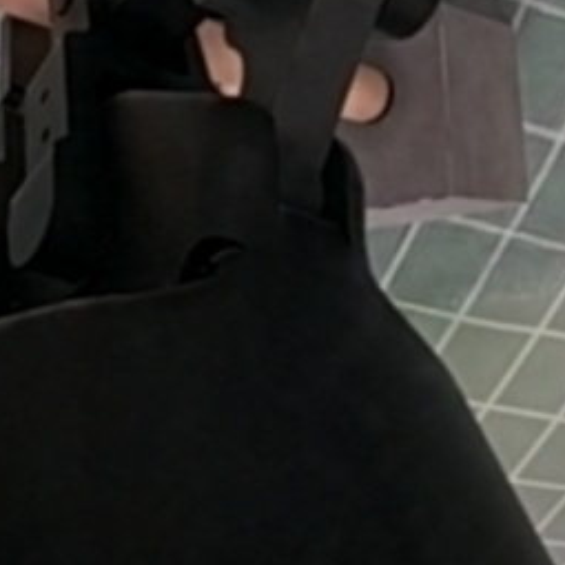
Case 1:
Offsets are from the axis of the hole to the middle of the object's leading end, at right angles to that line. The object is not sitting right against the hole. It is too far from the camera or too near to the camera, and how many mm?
Too near to the camera, by 1.8 mm.

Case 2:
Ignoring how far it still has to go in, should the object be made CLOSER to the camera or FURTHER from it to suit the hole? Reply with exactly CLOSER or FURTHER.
FURTHER

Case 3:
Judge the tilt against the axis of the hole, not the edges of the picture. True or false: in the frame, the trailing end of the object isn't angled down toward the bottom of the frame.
True

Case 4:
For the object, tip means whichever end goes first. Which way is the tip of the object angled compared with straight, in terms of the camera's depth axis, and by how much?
Away from the camera, 2°

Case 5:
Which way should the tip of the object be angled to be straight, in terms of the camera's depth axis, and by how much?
Toward the camera, 2°

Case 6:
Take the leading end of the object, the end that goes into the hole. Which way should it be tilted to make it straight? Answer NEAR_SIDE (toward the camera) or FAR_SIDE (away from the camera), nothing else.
NEAR_SIDE
